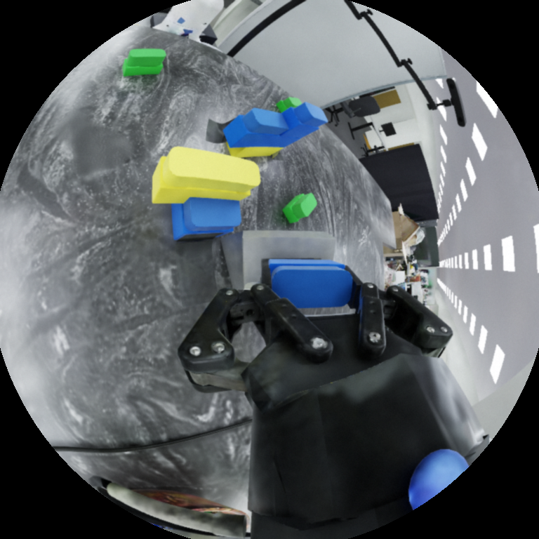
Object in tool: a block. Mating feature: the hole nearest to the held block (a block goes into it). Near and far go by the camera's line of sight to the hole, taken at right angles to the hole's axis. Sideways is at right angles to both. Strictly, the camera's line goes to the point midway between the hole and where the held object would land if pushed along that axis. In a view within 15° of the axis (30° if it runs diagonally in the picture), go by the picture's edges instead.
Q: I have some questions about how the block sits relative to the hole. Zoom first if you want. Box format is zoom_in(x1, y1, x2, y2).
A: zoom_in(210, 210, 360, 360)
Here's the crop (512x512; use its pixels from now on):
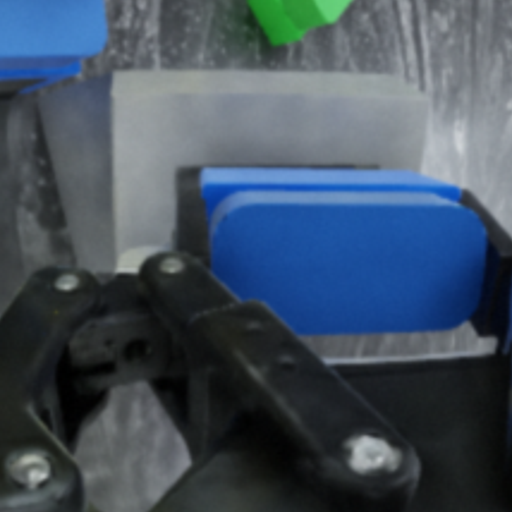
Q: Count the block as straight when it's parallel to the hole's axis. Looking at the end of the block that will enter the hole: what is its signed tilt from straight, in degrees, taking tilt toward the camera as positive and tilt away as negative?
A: -15°
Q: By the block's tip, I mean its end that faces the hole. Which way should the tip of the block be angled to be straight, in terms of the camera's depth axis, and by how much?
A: Toward the camera, 15°
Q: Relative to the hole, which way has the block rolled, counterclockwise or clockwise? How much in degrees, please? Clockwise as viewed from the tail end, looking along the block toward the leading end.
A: 0°
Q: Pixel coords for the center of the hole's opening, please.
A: (277, 214)
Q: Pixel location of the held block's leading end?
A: (307, 222)
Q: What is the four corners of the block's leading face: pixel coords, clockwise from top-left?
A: (200, 167), (412, 170), (406, 272), (199, 274)
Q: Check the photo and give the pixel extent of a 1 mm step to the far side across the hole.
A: 2.9
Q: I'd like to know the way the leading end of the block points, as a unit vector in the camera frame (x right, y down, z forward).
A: [-0.02, -0.15, 0.99]
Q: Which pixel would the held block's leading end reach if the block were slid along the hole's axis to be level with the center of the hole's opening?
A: (297, 205)
